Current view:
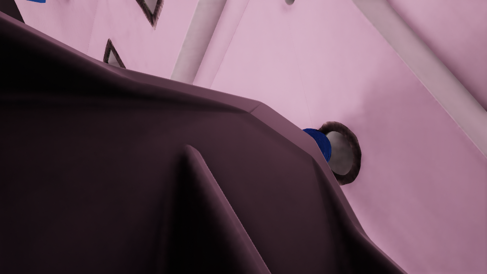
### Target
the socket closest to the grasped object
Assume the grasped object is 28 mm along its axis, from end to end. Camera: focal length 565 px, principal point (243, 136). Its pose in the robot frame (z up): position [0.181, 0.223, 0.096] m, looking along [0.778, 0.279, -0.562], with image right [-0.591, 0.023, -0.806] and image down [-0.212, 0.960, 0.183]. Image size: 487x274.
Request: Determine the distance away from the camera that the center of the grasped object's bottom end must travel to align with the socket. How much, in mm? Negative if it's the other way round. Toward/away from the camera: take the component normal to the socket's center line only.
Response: -2.2
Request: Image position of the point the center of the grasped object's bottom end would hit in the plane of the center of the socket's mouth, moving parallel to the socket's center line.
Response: (325, 145)
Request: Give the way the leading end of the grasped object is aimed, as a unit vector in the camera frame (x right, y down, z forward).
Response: [0.46, -0.12, 0.88]
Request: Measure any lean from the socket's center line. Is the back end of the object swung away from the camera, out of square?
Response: No
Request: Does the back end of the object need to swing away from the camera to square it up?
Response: Yes
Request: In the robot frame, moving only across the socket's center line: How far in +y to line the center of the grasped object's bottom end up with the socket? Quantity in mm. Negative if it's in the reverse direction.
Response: 1.0
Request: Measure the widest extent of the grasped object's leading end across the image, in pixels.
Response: 42 px
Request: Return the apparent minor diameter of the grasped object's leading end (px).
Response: 39 px
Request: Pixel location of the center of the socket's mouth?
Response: (336, 153)
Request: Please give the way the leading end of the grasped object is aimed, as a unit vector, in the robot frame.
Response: [0.43, 0.14, -0.89]
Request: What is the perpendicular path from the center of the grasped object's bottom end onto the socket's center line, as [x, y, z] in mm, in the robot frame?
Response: [-2.9, 1.0, 0.0]
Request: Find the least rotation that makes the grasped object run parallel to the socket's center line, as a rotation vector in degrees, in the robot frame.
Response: [-9, 26, 0]
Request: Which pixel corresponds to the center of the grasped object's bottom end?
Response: (311, 149)
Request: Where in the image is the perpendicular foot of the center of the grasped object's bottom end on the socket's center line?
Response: (321, 157)
